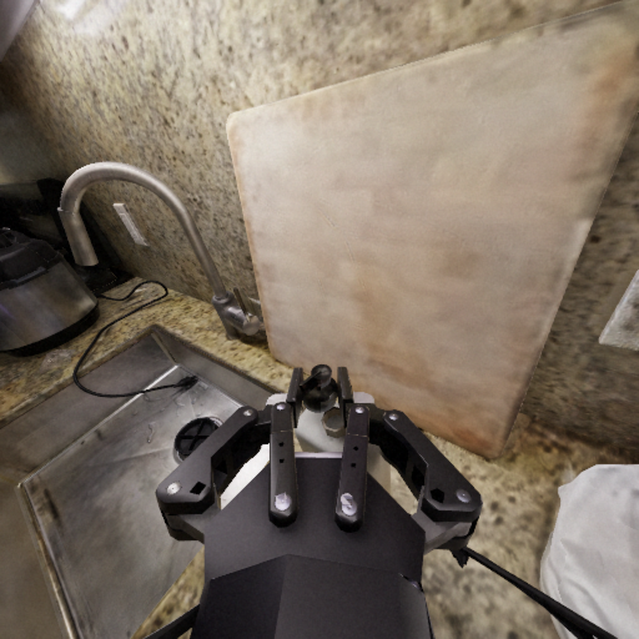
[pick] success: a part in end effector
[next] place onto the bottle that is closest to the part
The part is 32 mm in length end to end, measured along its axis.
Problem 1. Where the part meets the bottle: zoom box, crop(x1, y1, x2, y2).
crop(260, 340, 390, 470)
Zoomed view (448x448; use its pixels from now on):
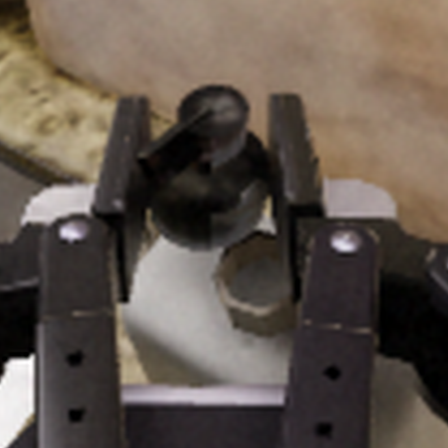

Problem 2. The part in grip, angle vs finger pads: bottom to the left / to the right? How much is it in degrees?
3° left

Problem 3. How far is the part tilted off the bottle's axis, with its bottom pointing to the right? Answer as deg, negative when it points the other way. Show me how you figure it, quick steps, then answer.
Bottom at [207, 203]
30 mm back along its center line: [213, 110]
If it were straight, that would be at [182, 110]
The difference has a component of 29.8 px to the right
At about 5.12 px/mm, that's 29.8 / 5.12 = 5.8 mm
Its back end leans asin(5.8 / 30) = 11° that way, so its bottom points to the left
=> -11

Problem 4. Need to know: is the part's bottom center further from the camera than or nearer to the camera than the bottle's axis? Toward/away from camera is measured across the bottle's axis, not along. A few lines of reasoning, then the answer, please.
Bottom at [207, 203], bottle at [260, 270]
Gap along the axis ≈ 6.0 mm
Pushed straight on, it lands at [212, 219]
Its miss has a component of 61.5 px further from the camera
Scale that way ≈ 4.04 px/mm
Offset = 61.5 / 4.04 = 15.2 mm
=> further

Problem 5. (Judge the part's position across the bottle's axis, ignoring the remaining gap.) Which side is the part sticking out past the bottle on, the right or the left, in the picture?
left

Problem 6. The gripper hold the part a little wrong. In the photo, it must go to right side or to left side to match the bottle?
Right side
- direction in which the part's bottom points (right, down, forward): [-0.03, 0.79, 0.61]
